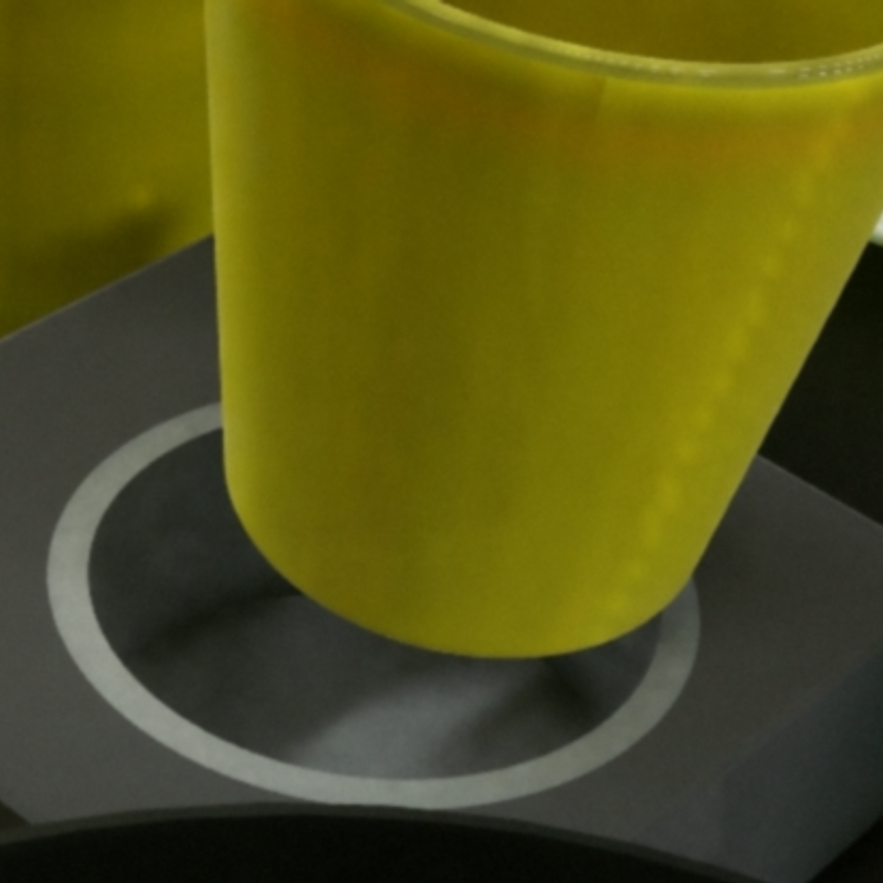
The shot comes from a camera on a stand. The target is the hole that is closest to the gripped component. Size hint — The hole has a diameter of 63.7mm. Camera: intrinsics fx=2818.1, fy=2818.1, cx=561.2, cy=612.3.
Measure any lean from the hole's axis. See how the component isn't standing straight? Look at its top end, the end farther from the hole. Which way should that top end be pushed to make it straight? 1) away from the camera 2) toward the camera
1

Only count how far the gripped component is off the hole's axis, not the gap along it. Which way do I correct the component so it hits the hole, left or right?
left

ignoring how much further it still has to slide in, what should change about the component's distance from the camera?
make it closer

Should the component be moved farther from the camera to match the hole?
No

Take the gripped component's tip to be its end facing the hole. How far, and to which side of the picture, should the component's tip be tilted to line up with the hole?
3.4° to the right
